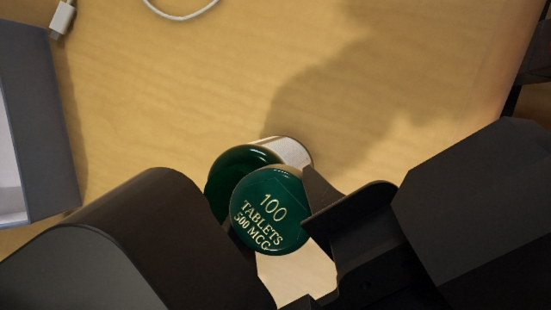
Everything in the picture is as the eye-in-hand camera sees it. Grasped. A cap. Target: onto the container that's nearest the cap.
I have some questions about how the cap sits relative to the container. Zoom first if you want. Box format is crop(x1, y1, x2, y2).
crop(140, 40, 410, 310)
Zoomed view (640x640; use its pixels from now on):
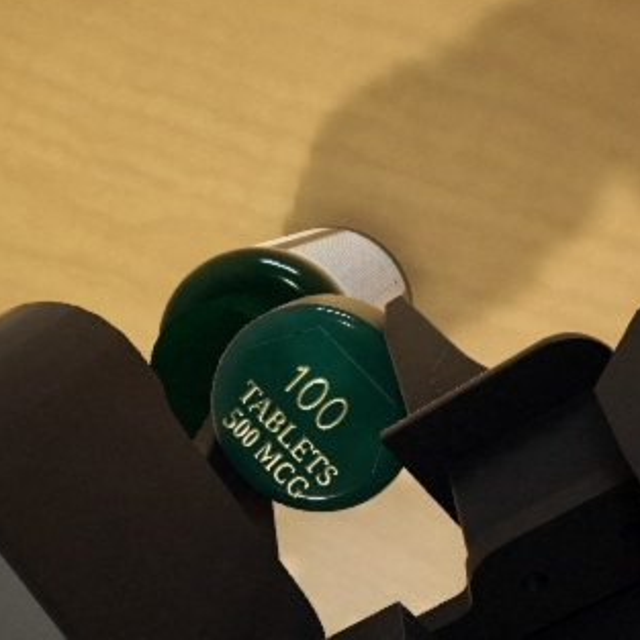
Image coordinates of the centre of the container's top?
(215,376)
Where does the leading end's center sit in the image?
(332,389)
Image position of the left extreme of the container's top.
(148,372)
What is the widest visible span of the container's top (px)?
144
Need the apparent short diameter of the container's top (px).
132
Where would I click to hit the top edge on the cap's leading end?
(332,293)
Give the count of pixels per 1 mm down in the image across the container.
4.6
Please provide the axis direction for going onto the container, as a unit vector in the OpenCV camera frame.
[0.26, -0.12, 0.96]
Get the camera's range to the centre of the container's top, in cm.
21.2 cm
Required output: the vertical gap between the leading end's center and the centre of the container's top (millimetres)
4.5
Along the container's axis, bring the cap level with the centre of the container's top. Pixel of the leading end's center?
(337,384)
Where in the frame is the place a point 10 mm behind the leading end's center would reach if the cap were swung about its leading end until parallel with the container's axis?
(318,401)
